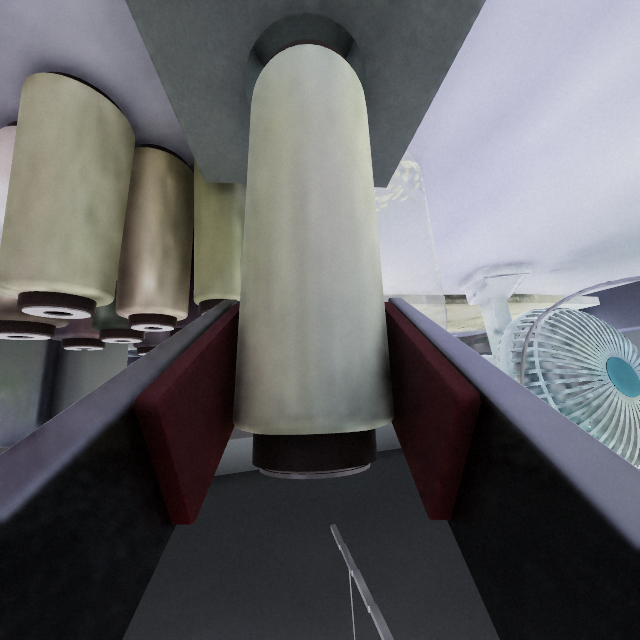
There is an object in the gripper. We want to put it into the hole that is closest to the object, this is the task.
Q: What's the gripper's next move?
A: Swing the object's back end 9.1 degrees to the far side, pivoting on its leading end. Shift the object 2.1 mm to the far side. Then slide it straight in.
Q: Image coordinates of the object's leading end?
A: (309, 109)
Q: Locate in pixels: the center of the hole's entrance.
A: (306, 95)
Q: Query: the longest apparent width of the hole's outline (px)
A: 134 px
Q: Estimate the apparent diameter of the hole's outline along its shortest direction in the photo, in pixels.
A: 121 px
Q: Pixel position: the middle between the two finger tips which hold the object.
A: (313, 340)
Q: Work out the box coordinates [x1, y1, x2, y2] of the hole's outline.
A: [244, 13, 366, 146]
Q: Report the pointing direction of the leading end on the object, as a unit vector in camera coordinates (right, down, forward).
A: [-0.03, -0.94, 0.35]
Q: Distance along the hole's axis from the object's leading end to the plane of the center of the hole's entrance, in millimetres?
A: 9.6 mm
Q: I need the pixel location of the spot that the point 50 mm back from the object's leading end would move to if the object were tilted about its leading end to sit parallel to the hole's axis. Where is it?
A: (317, 227)
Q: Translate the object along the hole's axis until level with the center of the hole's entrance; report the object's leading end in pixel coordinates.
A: (307, 89)
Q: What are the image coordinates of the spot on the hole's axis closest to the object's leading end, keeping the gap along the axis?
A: (308, 114)
